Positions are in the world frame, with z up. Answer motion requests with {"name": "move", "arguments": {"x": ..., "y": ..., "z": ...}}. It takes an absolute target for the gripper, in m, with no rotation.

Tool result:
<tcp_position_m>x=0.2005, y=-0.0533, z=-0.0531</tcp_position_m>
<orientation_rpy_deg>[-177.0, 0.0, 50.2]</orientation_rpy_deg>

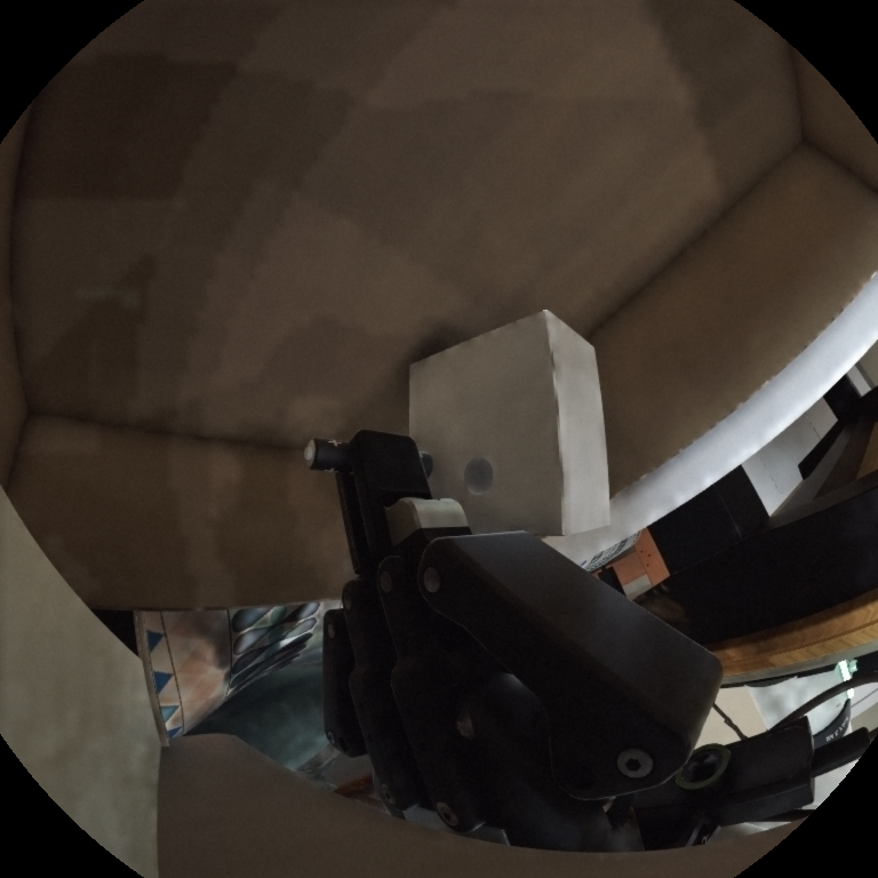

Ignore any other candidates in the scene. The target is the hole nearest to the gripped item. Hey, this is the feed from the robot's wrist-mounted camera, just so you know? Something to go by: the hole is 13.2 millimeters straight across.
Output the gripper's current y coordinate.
-0.0533
